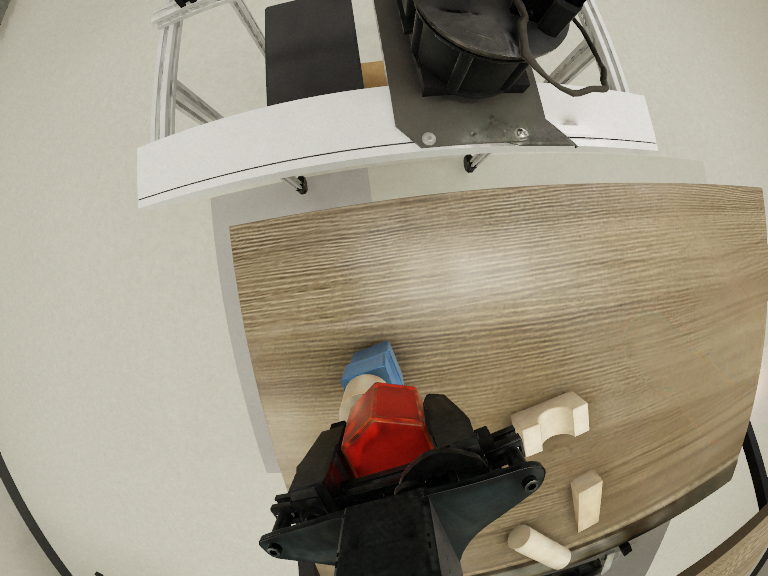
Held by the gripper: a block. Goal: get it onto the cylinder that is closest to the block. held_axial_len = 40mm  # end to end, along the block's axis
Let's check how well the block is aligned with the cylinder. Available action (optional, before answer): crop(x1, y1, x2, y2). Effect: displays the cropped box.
crop(310, 320, 470, 480)
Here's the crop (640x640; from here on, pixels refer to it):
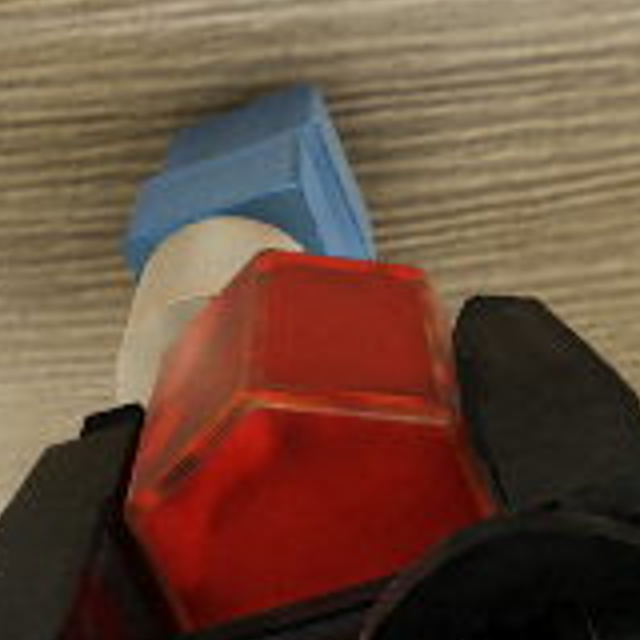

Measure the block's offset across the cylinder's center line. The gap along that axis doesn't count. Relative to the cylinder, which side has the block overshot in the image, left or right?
Right

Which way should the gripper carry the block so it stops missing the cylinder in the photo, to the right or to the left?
It should carry it to the left.

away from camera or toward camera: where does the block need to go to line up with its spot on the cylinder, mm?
away from camera, 3.4 mm

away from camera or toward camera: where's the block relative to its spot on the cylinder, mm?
toward camera, 3.4 mm

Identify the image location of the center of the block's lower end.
(316,375)

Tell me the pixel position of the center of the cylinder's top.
(220,391)

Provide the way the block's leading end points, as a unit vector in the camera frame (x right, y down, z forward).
[0.01, -0.11, 0.99]

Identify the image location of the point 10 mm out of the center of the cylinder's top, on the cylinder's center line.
(216,426)

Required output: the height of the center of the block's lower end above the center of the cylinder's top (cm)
0.07 cm

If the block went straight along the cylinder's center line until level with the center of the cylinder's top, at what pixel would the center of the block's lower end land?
(316,373)

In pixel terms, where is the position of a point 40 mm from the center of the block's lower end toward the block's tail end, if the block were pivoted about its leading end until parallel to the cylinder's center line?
(319,540)
